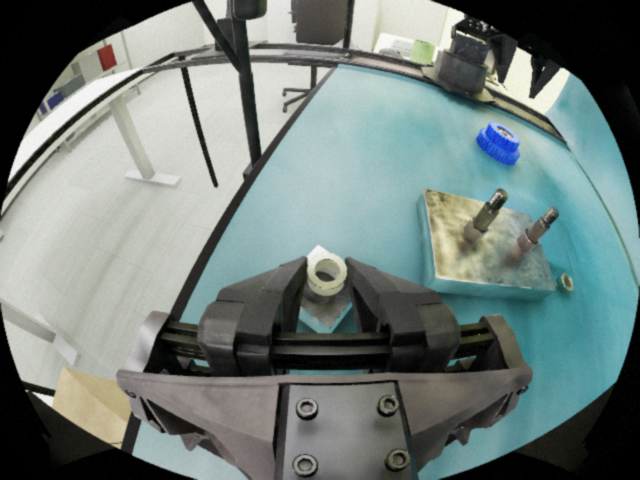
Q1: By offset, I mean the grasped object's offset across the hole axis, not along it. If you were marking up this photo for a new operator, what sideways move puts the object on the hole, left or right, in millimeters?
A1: Left, 4.0 mm
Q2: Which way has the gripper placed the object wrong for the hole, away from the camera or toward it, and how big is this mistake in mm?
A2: Away from the camera, 3.5 mm.
